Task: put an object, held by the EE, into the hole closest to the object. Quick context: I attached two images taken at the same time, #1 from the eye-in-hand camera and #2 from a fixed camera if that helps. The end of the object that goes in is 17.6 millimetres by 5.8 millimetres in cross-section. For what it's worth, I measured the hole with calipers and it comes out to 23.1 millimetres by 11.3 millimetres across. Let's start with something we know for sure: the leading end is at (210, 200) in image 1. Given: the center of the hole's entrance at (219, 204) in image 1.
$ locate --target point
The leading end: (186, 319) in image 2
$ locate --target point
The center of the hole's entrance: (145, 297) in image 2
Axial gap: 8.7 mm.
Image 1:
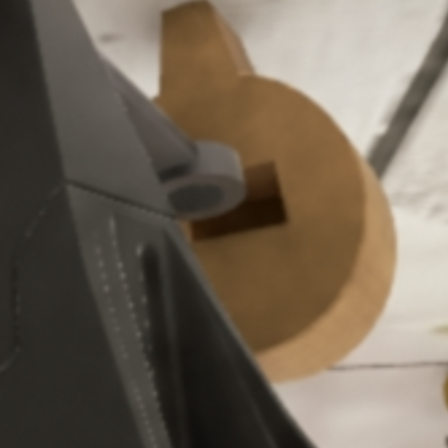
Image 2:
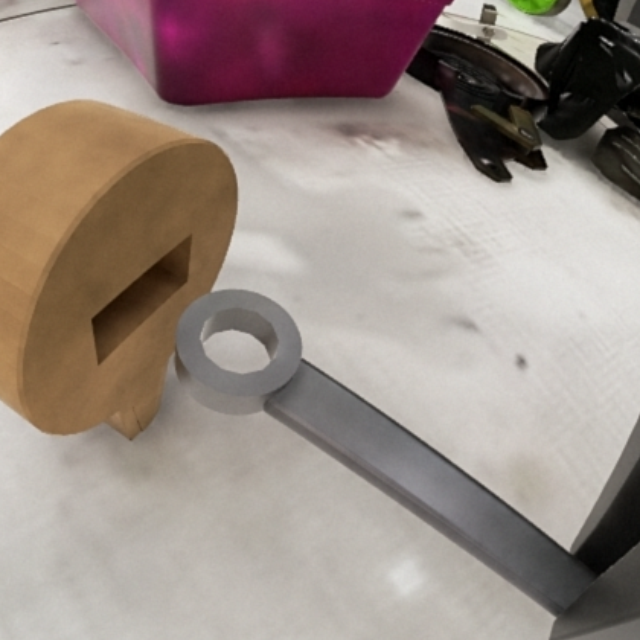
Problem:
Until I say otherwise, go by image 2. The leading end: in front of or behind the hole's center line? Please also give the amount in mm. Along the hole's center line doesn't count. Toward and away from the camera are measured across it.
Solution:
3 mm in front
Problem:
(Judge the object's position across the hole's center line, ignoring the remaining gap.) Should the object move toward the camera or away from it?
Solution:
away
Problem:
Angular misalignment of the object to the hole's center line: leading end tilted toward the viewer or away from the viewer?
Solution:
toward
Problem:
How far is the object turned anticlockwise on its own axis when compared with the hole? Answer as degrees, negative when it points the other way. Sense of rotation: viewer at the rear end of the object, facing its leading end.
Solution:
4.0
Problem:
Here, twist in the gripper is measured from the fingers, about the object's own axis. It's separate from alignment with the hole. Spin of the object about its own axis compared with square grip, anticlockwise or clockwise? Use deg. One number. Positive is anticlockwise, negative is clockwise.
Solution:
8.7
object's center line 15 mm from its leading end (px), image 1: (174, 169)
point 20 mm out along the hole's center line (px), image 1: (177, 168)
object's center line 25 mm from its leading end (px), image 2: (334, 411)
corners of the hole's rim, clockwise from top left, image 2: (91, 319), (192, 232), (187, 281), (98, 366)
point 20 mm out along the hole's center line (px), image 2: (253, 362)
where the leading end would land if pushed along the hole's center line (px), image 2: (140, 291)
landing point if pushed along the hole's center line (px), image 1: (227, 215)
